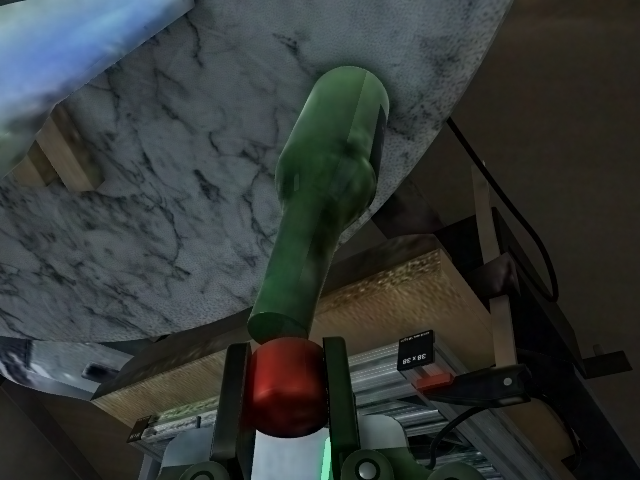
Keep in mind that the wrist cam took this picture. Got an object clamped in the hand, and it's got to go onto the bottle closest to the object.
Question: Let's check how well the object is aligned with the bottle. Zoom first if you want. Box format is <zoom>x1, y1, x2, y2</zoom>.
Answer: <zoom>170, 250, 370, 450</zoom>
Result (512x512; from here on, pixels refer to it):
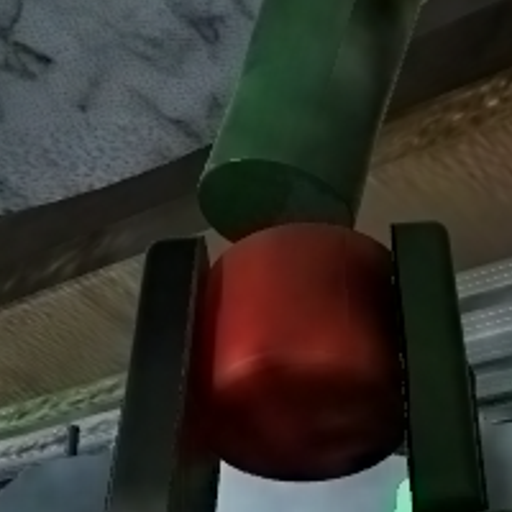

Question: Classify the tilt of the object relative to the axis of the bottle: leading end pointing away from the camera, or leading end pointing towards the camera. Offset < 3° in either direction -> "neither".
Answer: away

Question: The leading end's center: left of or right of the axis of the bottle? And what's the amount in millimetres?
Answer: right, 6.7 mm

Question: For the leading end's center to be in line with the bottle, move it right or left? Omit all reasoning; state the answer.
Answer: left

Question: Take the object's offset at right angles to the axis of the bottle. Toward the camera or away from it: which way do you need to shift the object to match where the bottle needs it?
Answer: Away

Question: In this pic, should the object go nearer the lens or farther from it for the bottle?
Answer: Farther

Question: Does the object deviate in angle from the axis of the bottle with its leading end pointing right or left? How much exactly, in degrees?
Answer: left, 12°

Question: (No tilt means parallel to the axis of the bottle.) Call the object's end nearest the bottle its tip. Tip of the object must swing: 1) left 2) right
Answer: 2

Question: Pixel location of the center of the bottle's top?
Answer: [274, 213]

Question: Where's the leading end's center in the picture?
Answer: [307, 290]

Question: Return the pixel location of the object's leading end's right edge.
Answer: [405, 301]

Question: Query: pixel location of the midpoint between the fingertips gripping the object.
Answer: [306, 278]

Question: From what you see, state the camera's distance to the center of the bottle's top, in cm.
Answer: 15.8 cm

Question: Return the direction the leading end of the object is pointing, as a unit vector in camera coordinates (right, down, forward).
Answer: [-0.06, -0.59, 0.80]

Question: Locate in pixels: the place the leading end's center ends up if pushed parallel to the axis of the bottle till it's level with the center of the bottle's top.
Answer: [327, 217]
